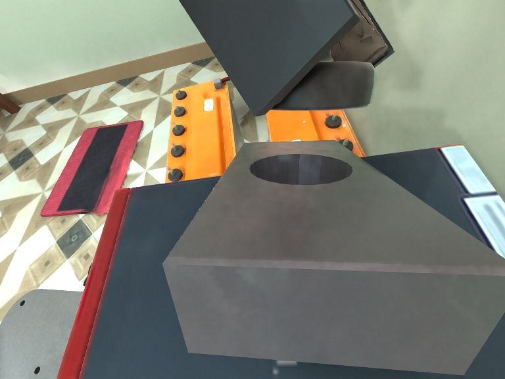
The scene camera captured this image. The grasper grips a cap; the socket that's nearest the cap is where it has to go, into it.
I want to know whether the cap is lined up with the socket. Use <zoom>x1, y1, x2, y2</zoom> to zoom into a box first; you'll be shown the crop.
<zoom>190, 10, 410, 230</zoom>
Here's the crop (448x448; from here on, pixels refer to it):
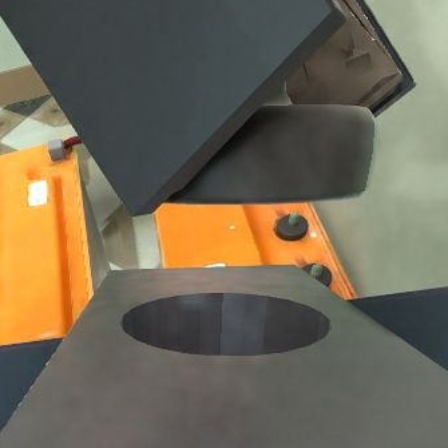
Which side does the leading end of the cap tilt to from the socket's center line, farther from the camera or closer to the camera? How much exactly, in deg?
Farther, 2°
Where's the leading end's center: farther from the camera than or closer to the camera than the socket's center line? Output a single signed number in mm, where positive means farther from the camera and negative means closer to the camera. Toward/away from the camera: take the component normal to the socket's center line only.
-2
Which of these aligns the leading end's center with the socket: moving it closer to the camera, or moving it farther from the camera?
Farther
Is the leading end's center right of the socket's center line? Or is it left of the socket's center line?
Right
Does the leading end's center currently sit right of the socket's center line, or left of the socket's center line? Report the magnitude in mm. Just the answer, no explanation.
Right, 2 mm
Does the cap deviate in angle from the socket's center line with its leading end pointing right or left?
Left
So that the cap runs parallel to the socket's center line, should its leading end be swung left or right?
Right
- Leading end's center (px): [240, 195]
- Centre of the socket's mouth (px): [220, 317]
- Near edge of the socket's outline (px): [217, 356]
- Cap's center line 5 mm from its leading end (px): [243, 159]
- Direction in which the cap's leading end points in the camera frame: [0.03, 0.90, 0.43]
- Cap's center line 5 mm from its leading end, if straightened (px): [242, 159]
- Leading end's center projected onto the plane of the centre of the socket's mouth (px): [233, 320]
